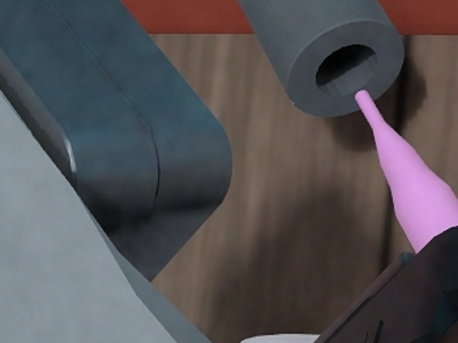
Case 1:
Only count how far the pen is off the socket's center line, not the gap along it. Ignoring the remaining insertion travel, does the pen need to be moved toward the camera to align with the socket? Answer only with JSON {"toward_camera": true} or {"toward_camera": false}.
{"toward_camera": true}
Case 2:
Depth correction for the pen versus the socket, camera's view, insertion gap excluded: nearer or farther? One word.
nearer
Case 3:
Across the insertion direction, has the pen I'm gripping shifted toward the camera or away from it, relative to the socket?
It has shifted away from the camera.
